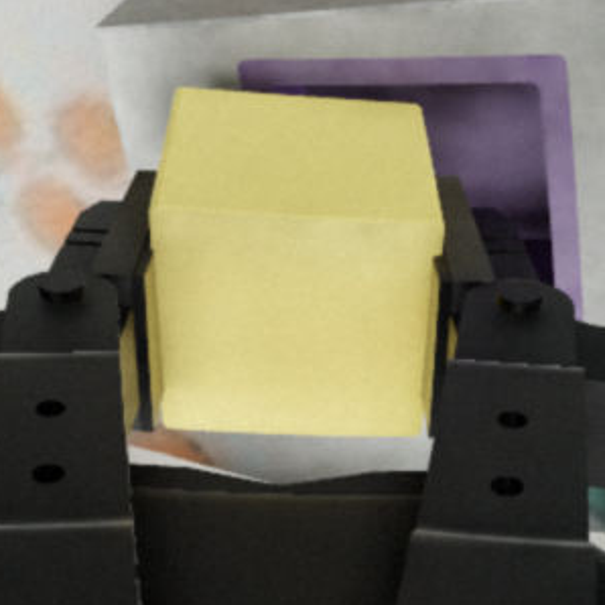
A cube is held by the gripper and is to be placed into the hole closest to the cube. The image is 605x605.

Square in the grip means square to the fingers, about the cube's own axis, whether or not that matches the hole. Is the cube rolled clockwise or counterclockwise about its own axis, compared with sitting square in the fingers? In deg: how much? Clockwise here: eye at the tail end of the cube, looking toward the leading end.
0 degrees

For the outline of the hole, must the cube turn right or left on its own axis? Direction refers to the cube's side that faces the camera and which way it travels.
Left

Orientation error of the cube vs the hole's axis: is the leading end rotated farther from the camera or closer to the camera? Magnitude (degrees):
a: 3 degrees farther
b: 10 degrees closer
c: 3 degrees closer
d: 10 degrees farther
a

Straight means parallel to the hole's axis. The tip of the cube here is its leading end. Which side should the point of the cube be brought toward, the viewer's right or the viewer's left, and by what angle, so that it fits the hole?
The viewer's right, 10°

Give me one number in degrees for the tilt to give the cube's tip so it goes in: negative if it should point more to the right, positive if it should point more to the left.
-10°
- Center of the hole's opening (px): (417, 202)
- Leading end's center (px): (298, 200)
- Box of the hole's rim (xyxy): [268, 68, 556, 313]
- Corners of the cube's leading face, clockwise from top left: (175, 85), (422, 88), (409, 302), (185, 298)
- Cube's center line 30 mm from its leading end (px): (293, 317)
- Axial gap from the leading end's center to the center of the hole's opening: 4.2 mm
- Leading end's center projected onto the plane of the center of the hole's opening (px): (303, 187)
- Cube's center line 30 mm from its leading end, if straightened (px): (249, 316)
